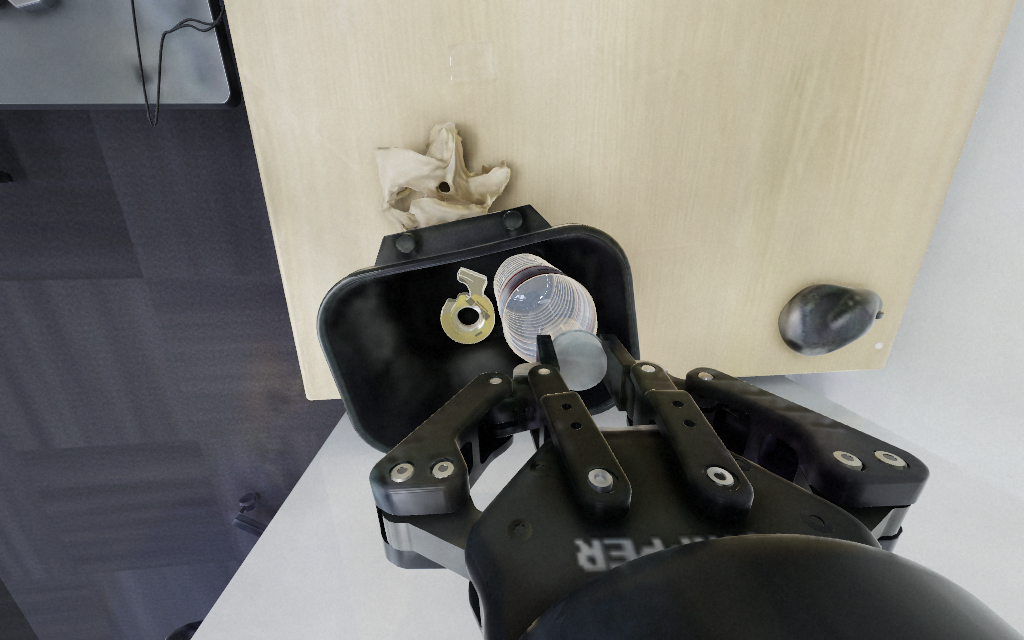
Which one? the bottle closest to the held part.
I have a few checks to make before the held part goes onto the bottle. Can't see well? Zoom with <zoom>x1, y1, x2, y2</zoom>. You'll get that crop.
<zoom>520, 300, 620, 400</zoom>
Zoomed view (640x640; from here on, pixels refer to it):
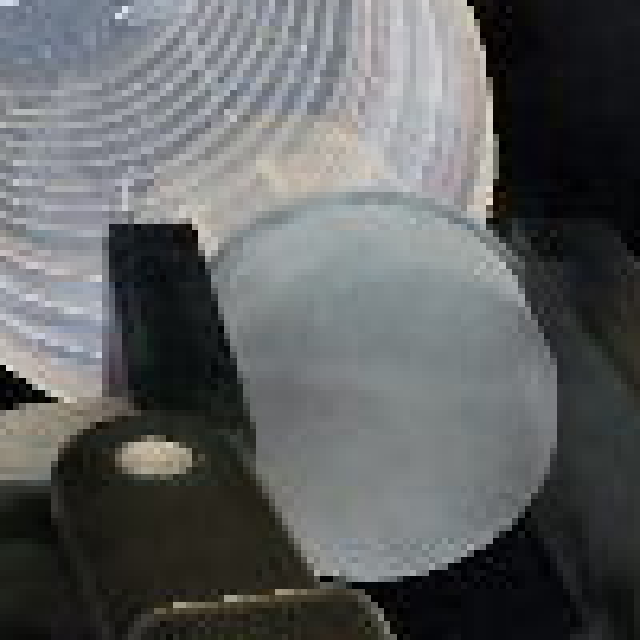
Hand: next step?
Swing the held part's rear end 6° right and 4° toward the top of the picture, pivoting on its leading end. Then push it straight on.
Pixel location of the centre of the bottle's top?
[308, 305]
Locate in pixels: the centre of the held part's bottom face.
[353, 354]
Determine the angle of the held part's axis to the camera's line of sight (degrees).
29°
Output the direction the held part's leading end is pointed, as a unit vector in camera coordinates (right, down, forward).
[0.00, -0.36, 0.93]
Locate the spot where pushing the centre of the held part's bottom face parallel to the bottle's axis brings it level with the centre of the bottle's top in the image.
[314, 299]
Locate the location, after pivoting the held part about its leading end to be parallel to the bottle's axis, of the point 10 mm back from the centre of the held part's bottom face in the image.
[391, 407]
